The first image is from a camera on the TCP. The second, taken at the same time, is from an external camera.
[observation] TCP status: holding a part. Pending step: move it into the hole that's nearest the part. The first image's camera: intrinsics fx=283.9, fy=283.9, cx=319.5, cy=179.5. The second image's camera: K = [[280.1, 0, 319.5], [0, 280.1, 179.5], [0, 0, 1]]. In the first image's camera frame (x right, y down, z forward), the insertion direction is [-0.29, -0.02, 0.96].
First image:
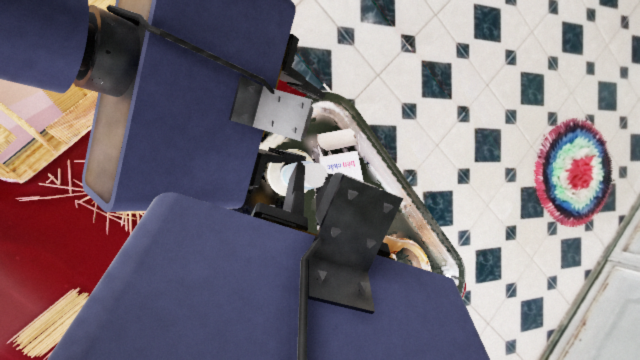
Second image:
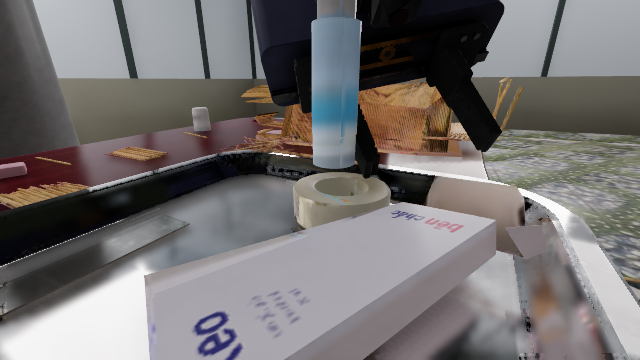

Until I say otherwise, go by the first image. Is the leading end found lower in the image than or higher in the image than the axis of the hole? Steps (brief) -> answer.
Leading end at (290, 175), hole at (293, 173)
Gap along the axis ≈ 11.6 mm
Pushed straight in, it lands at (288, 175)
Its miss has a component of 2.4 px down in the image
Scale that way ≈ 1.0 px/mm
Offset = 2.4 / 1.0 = 2.4 mm
Answer: Lower
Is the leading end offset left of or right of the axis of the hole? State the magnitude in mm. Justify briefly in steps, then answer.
Leading end at (290, 175), hole at (293, 173)
Gap along the axis ≈ 11.6 mm
Pushed straight in, it lands at (288, 175)
Its miss has a component of 4.4 px left
Scale that way ≈ 0.98 px/mm
Offset = 4.4 / 0.98 = 4.5 mm
Answer: 4.5 mm left
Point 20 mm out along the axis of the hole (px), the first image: (297, 172)
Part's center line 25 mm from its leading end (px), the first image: (296, 175)
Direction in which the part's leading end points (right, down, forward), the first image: [-0.29, -0.01, 0.96]
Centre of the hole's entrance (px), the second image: (341, 186)
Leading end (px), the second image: (333, 162)
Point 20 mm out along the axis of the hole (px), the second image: (342, 147)
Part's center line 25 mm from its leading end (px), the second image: (334, 112)
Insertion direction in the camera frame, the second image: [0.00, 0.94, 0.34]
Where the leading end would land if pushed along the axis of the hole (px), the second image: (333, 184)
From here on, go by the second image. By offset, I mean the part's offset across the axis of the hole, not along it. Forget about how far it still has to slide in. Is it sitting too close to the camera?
No
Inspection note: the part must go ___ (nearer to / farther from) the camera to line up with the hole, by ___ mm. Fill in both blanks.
Nearer to, 3.0 mm
